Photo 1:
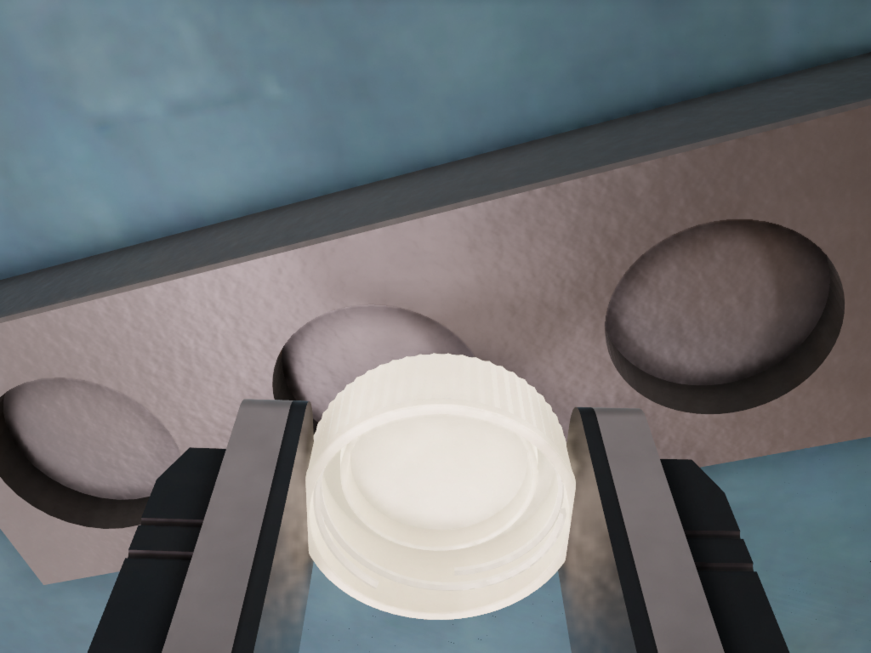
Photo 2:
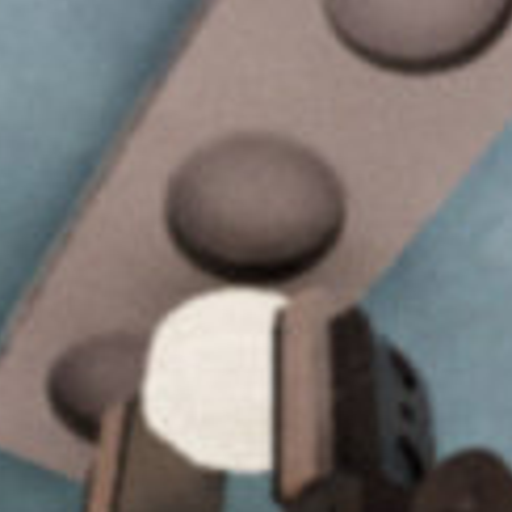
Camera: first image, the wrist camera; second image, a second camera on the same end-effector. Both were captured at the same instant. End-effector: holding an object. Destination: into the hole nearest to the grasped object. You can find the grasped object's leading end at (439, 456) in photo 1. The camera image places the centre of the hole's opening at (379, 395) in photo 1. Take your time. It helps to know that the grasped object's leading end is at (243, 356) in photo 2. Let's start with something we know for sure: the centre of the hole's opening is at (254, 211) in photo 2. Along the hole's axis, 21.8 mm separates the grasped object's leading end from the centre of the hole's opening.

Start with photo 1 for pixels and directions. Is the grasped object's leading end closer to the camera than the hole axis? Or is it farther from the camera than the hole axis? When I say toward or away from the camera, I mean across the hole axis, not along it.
Closer
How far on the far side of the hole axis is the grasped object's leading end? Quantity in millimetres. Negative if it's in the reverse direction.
-10
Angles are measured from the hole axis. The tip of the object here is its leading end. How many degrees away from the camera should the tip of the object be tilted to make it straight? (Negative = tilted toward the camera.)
-4°
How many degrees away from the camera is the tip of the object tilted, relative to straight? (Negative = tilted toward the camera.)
4°
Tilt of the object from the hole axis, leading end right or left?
Left
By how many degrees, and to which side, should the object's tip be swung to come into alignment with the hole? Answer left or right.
3 degrees, right
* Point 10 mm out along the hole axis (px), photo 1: (370, 442)
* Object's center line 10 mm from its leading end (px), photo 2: (241, 403)
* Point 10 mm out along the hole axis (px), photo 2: (253, 245)
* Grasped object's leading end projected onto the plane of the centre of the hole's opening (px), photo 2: (245, 275)
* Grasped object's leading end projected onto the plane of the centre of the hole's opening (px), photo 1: (448, 347)
